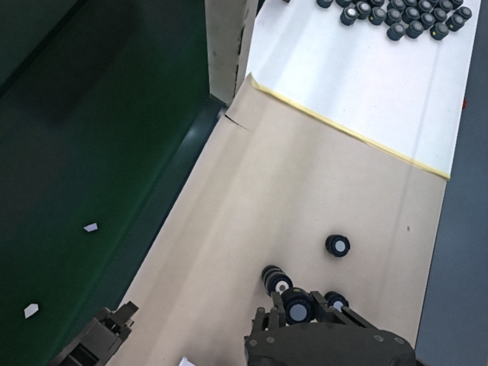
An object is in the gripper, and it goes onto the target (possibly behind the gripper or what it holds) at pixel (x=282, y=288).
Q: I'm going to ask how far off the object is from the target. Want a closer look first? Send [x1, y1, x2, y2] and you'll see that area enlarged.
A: [240, 250, 340, 350]
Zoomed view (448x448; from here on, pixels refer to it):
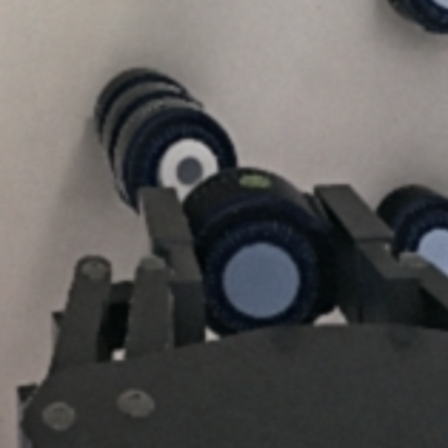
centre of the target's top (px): x=190, y=172
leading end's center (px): x=249, y=237
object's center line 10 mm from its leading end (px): x=262, y=272
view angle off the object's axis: 36 deg
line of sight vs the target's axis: 25 deg
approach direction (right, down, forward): [-0.12, 0.19, 0.97]
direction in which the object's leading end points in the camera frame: [0.01, -0.03, 1.00]
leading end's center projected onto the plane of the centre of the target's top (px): x=190, y=173
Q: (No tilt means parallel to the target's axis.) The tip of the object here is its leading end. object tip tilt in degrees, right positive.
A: 7
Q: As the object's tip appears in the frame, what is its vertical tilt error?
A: Tip tilted up
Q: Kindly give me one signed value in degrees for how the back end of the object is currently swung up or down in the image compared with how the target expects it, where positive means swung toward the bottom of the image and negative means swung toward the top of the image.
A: +13°
